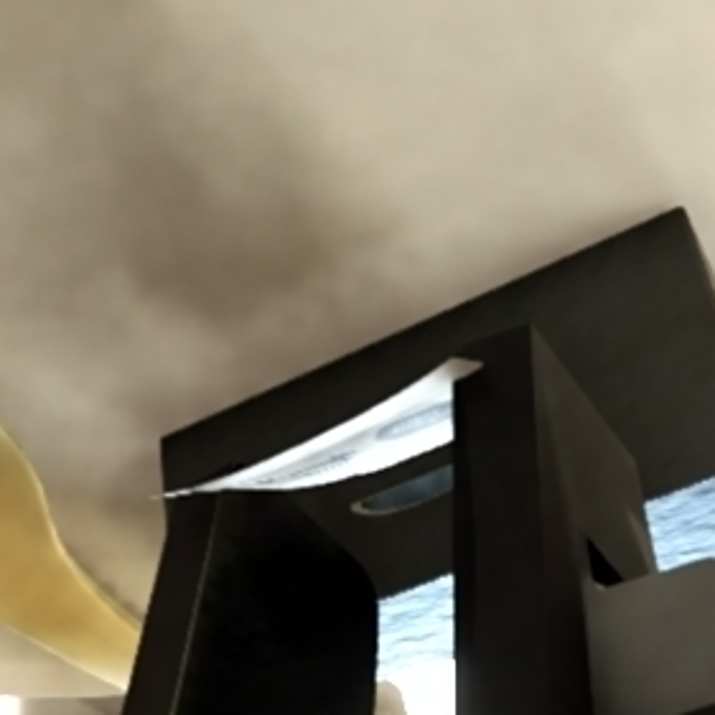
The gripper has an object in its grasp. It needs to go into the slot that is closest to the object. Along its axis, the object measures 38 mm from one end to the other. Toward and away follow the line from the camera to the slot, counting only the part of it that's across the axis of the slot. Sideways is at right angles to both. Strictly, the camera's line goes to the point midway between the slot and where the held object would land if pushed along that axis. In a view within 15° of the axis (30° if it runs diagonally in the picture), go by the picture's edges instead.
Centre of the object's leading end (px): (461,430)
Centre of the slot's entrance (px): (462,473)
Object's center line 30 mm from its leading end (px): (343,437)
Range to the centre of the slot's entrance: 12.0 cm
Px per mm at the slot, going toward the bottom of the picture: 8.6
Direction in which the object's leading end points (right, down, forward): [0.24, -0.08, 0.97]
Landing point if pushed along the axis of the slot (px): (492,456)

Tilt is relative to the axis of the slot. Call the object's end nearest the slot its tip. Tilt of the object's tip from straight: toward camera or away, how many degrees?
Away, 21°

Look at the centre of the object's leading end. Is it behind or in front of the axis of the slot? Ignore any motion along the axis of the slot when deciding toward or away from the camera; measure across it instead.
In front

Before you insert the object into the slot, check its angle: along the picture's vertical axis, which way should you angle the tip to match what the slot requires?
Down

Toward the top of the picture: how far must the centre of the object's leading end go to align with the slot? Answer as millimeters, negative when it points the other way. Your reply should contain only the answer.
-3.7

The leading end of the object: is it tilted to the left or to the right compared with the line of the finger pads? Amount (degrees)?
Left, 3°
